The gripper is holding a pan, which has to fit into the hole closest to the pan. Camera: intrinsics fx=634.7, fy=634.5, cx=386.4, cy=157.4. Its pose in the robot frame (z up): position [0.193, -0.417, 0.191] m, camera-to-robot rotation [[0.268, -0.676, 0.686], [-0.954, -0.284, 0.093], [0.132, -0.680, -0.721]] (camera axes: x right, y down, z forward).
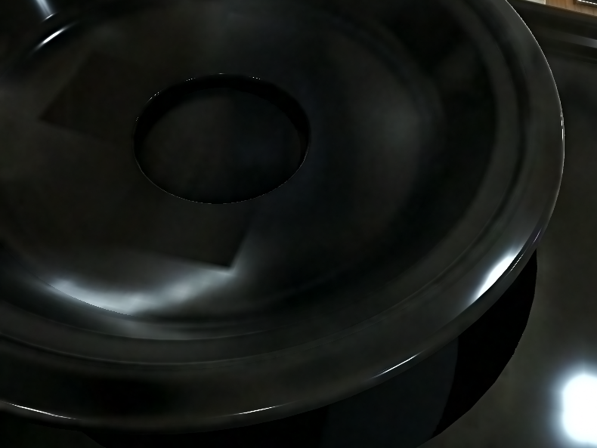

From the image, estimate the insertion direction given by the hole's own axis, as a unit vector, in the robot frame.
[0.00, 0.00, -1.00]
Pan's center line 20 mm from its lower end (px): (221, 93)
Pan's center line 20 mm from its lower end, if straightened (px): (220, 92)
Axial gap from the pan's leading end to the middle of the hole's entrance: 26.1 mm

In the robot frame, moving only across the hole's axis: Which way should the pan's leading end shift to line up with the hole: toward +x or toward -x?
+x
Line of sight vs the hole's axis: 38°
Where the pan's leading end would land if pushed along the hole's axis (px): (228, 200)
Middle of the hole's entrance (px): (284, 210)

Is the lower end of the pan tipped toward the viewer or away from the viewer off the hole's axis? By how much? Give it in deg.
Away, 1°

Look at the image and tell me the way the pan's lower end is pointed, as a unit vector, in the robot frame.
[0.02, 0.02, -1.00]

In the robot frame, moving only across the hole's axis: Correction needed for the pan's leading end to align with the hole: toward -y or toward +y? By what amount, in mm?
-y, 18.0 mm
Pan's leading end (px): (224, 144)

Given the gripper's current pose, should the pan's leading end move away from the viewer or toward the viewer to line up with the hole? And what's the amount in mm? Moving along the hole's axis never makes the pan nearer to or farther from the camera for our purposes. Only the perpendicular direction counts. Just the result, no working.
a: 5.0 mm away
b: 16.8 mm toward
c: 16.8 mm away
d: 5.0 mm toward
d

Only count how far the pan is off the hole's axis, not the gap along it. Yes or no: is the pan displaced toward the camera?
No
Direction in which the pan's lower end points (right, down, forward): [-0.15, 0.66, 0.73]
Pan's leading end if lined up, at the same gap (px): (285, 155)
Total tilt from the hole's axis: 1°
